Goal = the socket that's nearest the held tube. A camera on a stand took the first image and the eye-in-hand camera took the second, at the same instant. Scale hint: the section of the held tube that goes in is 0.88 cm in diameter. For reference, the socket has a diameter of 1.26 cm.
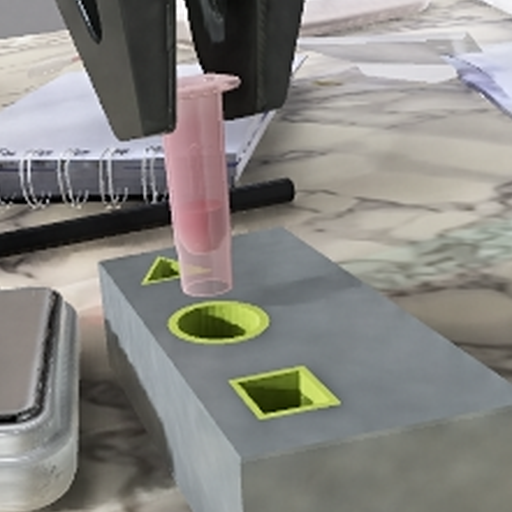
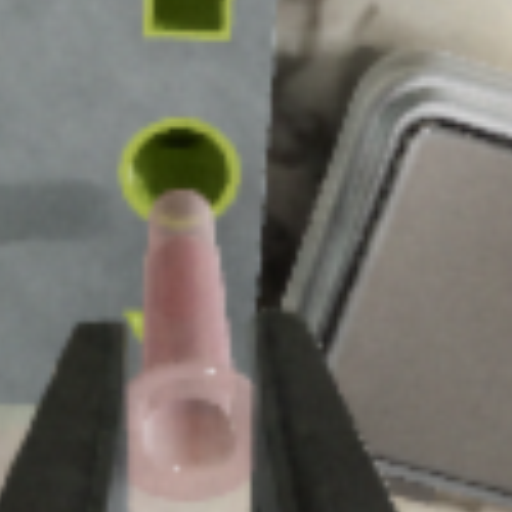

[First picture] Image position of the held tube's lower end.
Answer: (207, 287)
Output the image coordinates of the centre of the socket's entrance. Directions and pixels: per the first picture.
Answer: (217, 321)
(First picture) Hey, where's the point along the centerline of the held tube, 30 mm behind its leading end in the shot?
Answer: (189, 99)
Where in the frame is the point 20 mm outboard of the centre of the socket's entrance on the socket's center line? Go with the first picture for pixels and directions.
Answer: (210, 201)
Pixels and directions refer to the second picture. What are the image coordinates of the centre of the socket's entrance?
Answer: (179, 173)
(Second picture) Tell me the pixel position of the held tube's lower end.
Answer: (180, 217)
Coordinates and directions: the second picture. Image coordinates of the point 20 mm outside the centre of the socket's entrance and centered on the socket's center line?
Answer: (183, 268)
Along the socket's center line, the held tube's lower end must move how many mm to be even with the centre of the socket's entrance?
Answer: 5 mm
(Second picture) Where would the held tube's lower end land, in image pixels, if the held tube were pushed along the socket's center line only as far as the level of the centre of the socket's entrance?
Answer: (179, 197)
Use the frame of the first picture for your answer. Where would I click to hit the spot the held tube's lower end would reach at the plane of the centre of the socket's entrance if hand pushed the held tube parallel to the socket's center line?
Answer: (209, 313)
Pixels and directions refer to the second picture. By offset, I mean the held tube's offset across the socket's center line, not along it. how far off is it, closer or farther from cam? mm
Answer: farther, 3 mm
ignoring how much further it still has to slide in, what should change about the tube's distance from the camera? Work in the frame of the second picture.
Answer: make it closer
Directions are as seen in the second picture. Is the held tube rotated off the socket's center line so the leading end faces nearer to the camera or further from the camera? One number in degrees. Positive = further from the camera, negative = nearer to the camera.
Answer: -4
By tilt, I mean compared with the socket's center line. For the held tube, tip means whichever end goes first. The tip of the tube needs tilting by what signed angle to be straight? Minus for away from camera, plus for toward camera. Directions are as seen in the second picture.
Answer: -4°
